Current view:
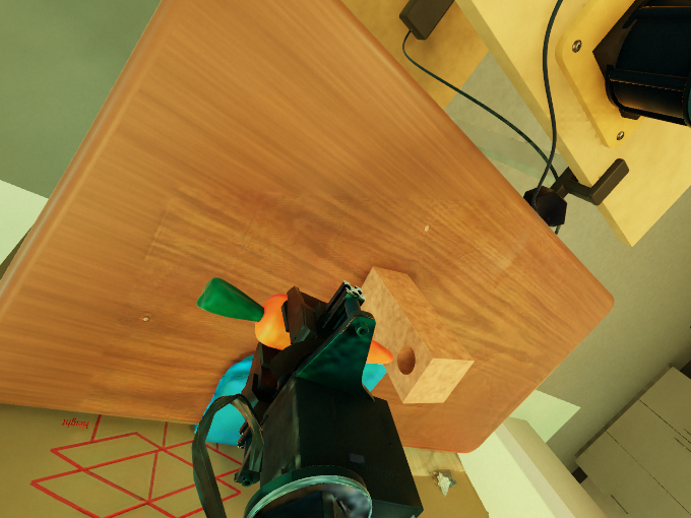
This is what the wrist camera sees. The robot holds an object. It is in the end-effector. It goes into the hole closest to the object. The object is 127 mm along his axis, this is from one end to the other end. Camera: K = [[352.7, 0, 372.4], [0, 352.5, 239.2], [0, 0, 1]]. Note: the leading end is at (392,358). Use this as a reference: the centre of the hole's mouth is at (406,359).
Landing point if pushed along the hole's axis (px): (403,359)
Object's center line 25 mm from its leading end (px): (363,348)
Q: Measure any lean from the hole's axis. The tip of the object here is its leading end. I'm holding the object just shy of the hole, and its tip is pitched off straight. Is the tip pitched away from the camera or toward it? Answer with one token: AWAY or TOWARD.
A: AWAY
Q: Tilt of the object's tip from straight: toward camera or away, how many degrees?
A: Away, 3.2°
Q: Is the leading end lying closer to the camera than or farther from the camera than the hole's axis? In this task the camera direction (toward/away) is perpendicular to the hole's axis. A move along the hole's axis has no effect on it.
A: Farther
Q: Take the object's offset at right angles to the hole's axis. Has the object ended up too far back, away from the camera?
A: Yes
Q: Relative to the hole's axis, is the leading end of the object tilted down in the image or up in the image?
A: Down
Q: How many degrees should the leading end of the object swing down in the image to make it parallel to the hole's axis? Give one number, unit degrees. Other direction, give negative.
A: -11.5
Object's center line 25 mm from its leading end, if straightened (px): (360,356)
